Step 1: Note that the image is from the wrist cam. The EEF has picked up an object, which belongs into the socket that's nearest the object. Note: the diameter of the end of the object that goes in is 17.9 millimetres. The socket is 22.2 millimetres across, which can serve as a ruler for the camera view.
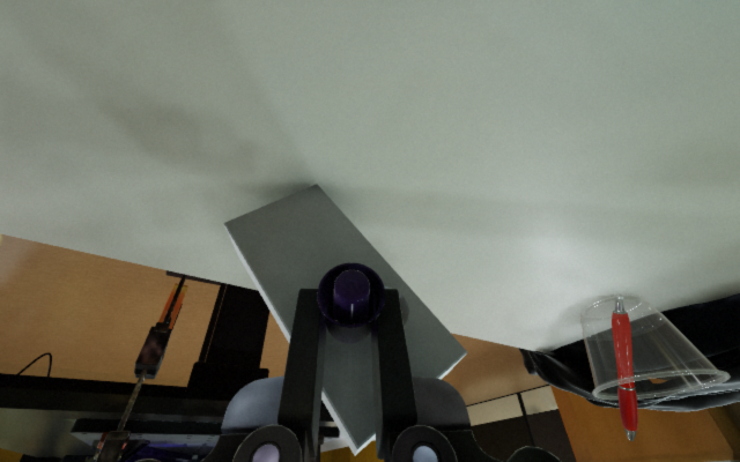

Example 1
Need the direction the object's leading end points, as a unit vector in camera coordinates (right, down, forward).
[-0.07, 0.53, 0.84]
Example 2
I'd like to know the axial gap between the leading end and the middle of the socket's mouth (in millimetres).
24.6 mm
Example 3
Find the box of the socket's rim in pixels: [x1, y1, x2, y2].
[357, 286, 408, 334]
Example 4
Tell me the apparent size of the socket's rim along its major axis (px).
52 px
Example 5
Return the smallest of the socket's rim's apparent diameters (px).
48 px
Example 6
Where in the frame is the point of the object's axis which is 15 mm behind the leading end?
(351, 303)
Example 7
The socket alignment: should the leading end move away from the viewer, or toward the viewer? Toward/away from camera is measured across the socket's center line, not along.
away
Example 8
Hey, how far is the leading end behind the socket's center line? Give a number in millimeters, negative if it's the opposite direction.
-17.2
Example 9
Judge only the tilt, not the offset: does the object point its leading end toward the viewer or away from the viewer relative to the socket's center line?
away
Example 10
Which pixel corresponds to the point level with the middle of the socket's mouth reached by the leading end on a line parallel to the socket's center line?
(348, 344)
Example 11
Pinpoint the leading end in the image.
(350, 318)
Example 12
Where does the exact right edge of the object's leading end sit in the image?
(374, 322)
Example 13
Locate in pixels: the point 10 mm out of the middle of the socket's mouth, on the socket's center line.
(385, 298)
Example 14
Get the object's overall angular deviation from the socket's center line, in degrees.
6.8 deg
